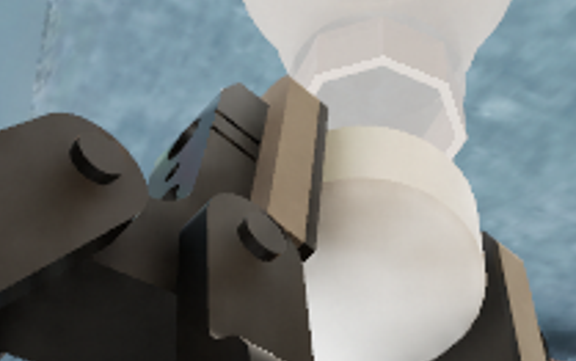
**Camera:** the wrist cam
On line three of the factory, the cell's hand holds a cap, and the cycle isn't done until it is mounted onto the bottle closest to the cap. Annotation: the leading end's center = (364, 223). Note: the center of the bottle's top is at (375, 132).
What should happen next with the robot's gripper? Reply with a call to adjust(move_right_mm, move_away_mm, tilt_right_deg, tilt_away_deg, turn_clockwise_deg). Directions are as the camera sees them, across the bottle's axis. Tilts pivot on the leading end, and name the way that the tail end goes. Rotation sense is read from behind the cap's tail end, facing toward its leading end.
adjust(1.6, -7.8, 0, 7, 0)
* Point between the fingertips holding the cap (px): (356, 235)
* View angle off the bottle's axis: 35.8 deg
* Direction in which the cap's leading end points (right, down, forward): [0.08, -0.46, 0.89]
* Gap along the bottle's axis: 10 mm
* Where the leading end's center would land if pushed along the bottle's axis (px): (364, 176)
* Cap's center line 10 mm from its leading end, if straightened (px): (364, 274)
